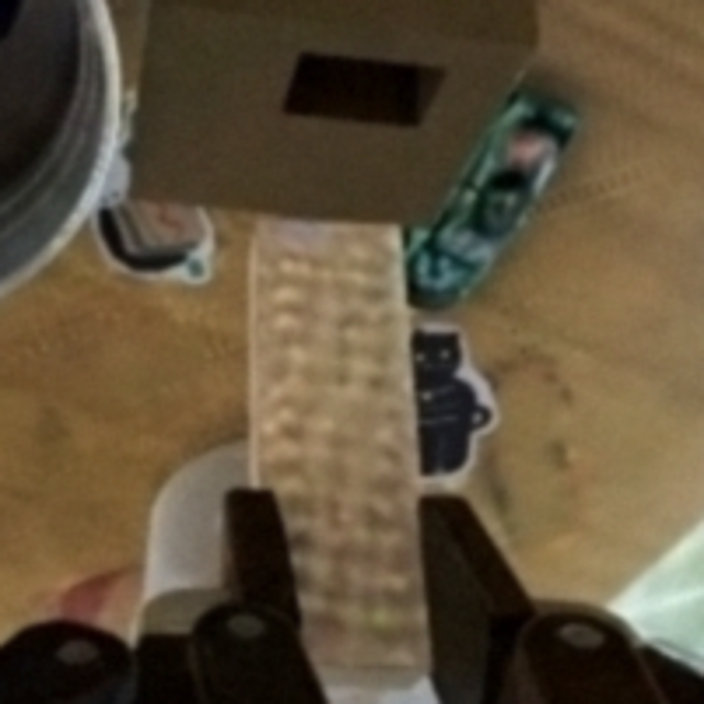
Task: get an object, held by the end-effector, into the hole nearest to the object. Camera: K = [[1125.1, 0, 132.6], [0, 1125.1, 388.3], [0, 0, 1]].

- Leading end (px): x=322, y=245
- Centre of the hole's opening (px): x=361, y=91
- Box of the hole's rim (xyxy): [281, 52, 448, 128]
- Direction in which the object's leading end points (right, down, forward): [0.04, -0.89, 0.45]
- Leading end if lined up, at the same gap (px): x=363, y=242
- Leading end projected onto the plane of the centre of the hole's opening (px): x=322, y=95
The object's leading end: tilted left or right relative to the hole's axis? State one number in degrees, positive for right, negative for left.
-2
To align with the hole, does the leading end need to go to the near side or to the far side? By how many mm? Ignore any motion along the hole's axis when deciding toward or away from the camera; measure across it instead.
0 mm
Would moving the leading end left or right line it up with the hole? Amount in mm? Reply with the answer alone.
Right, 7 mm
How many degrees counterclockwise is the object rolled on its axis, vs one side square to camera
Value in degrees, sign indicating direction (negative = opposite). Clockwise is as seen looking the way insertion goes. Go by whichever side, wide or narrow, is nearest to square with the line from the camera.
-9
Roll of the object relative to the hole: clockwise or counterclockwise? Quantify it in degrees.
Counterclockwise, 5 degrees
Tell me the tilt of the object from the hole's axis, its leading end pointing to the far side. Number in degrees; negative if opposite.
+1
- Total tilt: 3 degrees
